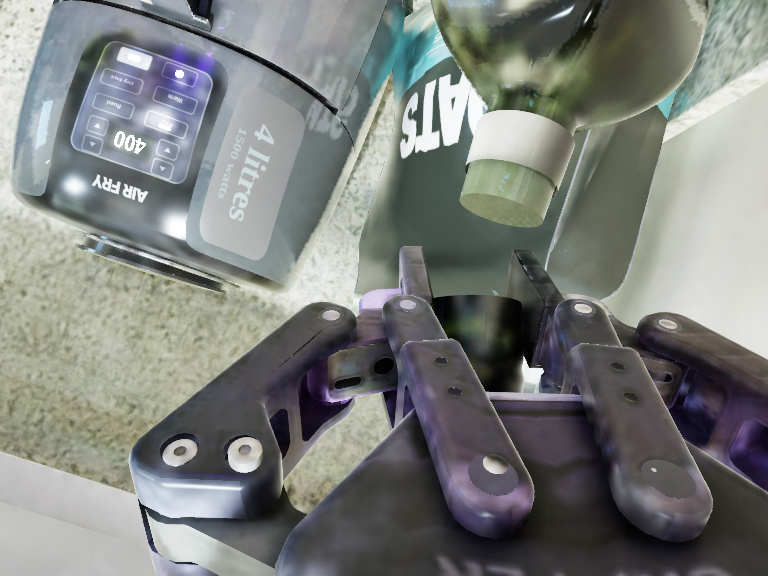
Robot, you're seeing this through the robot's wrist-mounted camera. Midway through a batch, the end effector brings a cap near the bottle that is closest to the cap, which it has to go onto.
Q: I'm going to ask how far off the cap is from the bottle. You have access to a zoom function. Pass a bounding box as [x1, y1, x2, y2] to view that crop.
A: [370, 150, 650, 430]
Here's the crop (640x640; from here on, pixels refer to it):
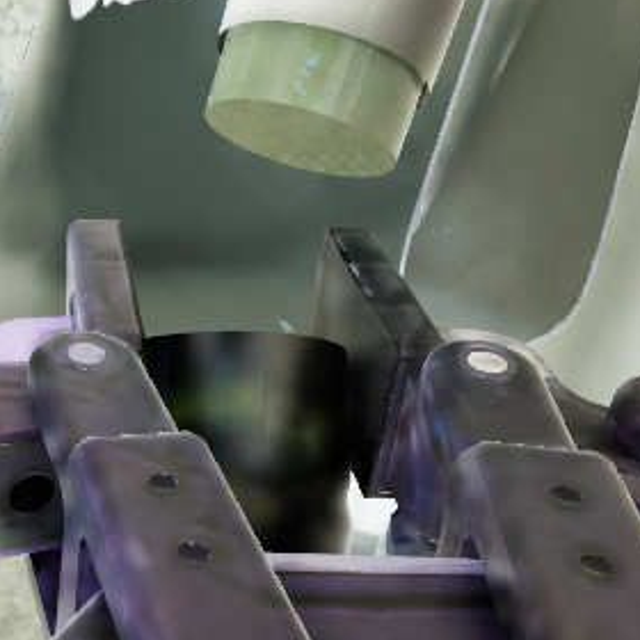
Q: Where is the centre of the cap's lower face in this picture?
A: [228, 354]
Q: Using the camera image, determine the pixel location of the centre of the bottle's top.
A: [298, 139]
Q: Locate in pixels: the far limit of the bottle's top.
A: [289, 165]
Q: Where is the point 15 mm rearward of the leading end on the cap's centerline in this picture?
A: [229, 468]
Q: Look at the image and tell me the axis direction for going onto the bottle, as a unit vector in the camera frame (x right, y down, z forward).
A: [0.32, -0.94, 0.09]
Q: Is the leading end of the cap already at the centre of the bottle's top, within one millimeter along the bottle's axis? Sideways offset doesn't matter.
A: No
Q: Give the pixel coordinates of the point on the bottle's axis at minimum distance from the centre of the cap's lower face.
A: [227, 359]
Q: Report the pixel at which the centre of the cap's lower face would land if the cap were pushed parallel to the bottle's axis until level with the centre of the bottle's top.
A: [301, 128]
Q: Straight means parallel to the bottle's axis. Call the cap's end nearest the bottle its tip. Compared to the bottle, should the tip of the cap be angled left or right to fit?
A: Right.
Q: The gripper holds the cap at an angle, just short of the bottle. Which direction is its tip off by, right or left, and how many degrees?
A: Left, 18 degrees
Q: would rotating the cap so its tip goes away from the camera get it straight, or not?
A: no
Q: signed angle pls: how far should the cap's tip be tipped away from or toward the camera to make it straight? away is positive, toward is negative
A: -5°
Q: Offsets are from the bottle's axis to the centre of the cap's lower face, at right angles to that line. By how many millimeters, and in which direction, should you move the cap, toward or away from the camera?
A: 5.4 mm away from the camera
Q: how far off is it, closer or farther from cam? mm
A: closer, 5.4 mm
